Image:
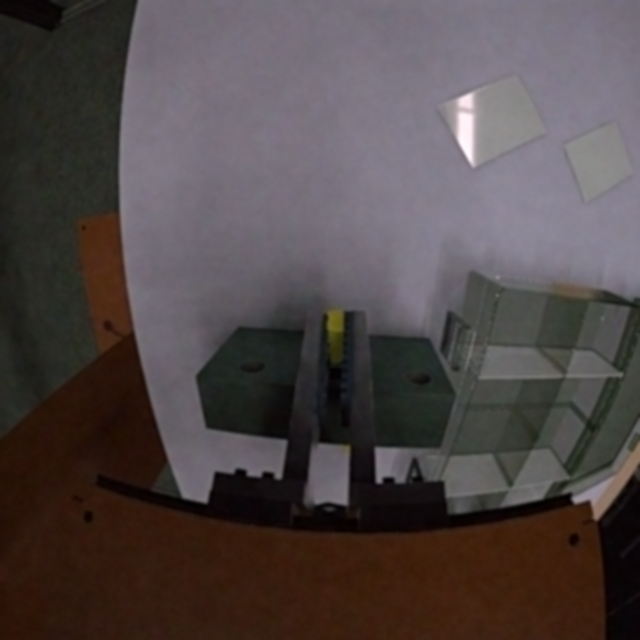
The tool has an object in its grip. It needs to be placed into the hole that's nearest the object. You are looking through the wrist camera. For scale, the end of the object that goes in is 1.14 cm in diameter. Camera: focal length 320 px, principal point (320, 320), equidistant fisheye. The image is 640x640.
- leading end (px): (335, 357)
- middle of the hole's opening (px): (334, 373)
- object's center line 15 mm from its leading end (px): (336, 335)
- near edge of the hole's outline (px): (334, 380)
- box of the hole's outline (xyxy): [321, 366, 348, 380]
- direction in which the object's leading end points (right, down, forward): [0.00, 0.71, 0.70]
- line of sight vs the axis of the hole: 60°
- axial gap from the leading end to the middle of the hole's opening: 6.2 mm
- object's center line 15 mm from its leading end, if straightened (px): (336, 327)
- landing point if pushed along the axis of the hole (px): (334, 369)

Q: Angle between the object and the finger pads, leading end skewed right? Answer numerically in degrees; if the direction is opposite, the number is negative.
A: -3

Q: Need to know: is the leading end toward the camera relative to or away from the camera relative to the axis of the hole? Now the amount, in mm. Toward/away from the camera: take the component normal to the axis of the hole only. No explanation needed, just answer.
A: 3.9 mm away

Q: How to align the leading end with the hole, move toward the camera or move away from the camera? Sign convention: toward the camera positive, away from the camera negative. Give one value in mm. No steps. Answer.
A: +3.9

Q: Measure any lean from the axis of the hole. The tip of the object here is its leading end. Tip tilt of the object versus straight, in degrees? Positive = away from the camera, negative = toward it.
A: +24°

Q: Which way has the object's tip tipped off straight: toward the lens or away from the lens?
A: Away from the lens, by 24°.
